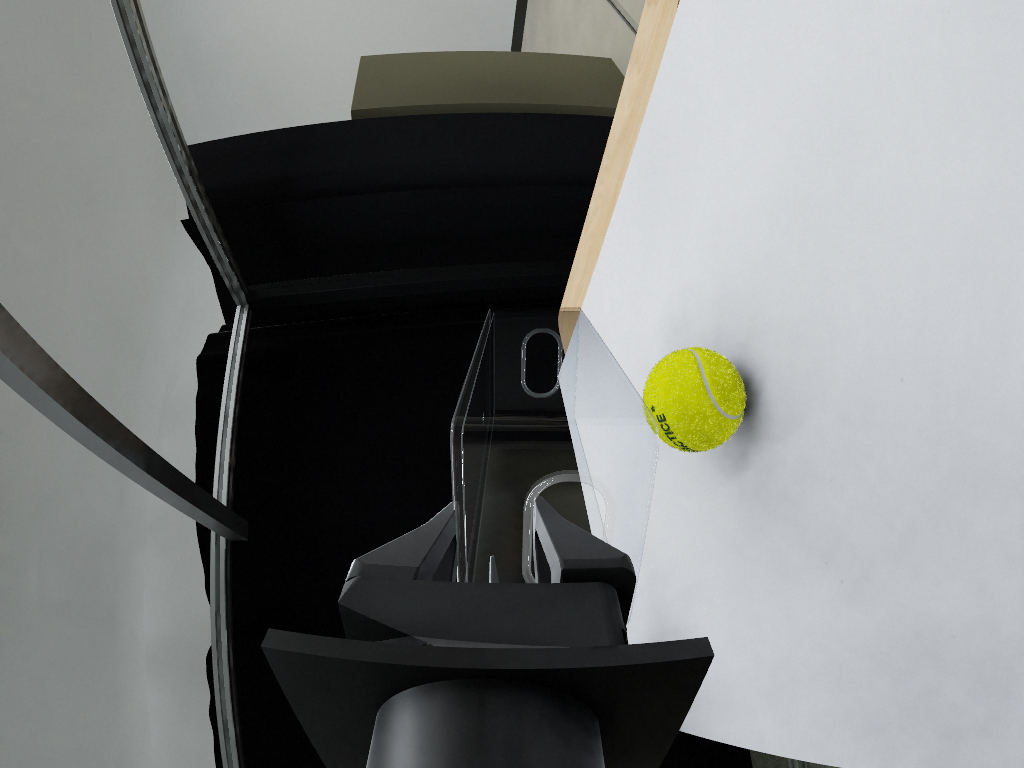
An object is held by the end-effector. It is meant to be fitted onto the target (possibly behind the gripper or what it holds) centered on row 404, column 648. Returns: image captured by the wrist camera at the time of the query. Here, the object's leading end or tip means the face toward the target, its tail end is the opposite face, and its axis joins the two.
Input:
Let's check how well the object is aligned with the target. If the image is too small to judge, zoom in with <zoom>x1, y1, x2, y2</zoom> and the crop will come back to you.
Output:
<zoom>440, 230, 900, 690</zoom>
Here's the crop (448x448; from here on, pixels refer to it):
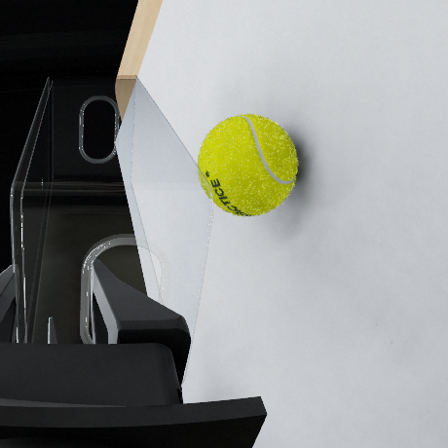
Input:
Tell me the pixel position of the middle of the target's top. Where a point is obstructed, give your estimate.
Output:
(203, 169)
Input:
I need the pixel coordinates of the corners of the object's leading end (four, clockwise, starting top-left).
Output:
(136, 73), (216, 192), (183, 391), (130, 182)
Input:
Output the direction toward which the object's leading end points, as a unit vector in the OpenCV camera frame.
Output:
[1.00, 0.02, -0.01]
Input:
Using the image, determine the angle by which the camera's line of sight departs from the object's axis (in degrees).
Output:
81°
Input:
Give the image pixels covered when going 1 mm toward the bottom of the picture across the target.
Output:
1.6
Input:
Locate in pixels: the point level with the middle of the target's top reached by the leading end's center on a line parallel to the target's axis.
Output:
(199, 180)
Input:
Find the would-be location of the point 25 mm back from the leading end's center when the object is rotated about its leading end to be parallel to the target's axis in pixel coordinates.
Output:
(116, 189)
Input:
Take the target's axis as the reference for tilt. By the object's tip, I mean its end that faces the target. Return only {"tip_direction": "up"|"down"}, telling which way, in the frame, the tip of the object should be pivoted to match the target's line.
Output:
{"tip_direction": "up"}
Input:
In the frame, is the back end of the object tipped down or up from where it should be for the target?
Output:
up
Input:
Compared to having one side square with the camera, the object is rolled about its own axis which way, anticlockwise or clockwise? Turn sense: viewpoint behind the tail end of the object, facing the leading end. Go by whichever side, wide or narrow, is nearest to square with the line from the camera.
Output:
Clockwise
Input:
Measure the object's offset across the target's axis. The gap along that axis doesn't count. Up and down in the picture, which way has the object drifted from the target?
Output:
Down
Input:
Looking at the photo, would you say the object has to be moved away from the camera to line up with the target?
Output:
No
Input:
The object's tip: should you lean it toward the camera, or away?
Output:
away
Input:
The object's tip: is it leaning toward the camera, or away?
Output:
toward
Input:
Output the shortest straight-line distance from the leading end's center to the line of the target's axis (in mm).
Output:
10.4 mm
